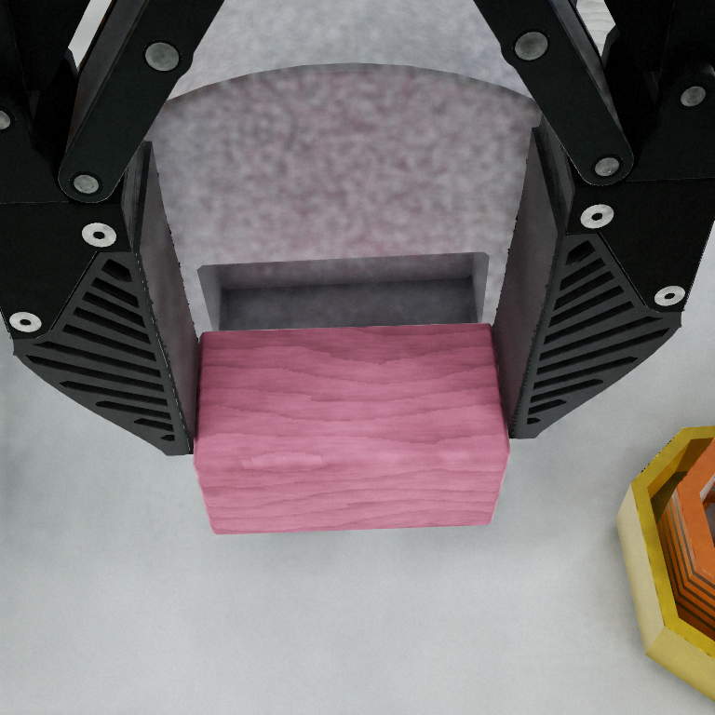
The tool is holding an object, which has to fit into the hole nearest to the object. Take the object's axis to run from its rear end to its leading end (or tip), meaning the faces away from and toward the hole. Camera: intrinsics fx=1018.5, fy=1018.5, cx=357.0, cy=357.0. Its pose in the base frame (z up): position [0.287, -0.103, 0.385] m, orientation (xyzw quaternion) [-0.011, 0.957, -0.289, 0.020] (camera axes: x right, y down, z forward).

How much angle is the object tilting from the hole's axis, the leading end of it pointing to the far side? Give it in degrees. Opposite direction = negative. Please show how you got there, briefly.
If it were straight, the object would be seen about 57° from end-on
It's seen about 56° from end-on
Its rear end leans 57 - 56 = 1° to the near side, so its leading end points to the far side
=> 1

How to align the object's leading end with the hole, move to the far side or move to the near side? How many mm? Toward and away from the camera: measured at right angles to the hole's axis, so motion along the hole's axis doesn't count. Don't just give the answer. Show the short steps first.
Leading end at (346, 366), hole at (346, 306)
Gap along the axis ≈ 14.4 mm
Pushed straight in, it lands at (345, 315)
Its miss has a component of 9.8 px to the far side
Scale that way ≈ 2.5 px/mm
Offset = 9.8 / 2.5 = 3.9 mm
=> Near side, 3.9 mm

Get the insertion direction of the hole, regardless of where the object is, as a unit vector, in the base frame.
[0.07, -1.00, 0.00]

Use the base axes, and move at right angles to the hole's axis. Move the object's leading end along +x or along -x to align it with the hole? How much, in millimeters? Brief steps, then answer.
Move right ≈ 0.3 mm, along [-1.00, -0.07, -0.02]
Move to the far side ≈ -3.9 mm, along [0.02, 0.00, -1.00]
x: 0.3 × -1.0 + -3.9 × 0.02 = -0.4 mm
=> -x, 0.4 mm

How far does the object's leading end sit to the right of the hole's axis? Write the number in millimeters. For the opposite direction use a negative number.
-0.3

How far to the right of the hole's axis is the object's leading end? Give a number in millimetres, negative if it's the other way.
-0.3

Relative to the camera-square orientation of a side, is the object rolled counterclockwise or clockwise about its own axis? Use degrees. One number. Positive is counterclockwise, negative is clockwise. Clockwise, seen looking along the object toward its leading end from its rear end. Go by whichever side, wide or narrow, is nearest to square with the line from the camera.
-1

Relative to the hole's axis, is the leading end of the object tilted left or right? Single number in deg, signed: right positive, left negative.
0

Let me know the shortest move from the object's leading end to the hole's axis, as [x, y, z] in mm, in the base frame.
[-0.4, 0.0, 3.9]

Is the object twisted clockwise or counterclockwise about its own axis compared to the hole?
Clockwise

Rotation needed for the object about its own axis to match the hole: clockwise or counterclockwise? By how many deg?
Counterclockwise, 2°
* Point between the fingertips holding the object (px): (349, 414)
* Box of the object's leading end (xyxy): [199, 318, 493, 408]
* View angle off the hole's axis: 53°
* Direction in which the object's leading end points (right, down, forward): [-0.04, -0.83, 0.56]
